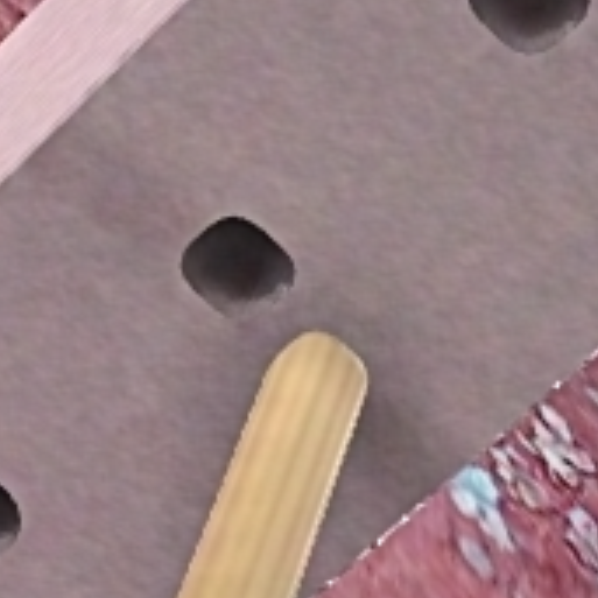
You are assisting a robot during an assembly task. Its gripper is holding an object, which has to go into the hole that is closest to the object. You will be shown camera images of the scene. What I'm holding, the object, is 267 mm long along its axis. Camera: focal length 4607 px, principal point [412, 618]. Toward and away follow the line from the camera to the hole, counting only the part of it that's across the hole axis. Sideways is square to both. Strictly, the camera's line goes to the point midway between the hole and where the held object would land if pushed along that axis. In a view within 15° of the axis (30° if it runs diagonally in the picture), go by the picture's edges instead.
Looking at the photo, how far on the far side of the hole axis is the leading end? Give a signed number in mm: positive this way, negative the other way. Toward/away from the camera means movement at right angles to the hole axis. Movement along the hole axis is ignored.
2.3
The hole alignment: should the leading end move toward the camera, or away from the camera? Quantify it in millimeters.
toward, 2.3 mm
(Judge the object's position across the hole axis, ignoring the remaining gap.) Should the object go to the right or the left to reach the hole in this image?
The left
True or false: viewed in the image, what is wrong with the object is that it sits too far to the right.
True
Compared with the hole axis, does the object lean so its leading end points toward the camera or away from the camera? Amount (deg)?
away, 1°
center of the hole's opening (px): [237, 269]
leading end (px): [323, 363]
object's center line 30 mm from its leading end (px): [247, 567]
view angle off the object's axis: 30°
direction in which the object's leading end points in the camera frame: [0.16, -0.52, 0.84]
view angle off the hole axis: 30°
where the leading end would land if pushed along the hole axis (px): [333, 337]
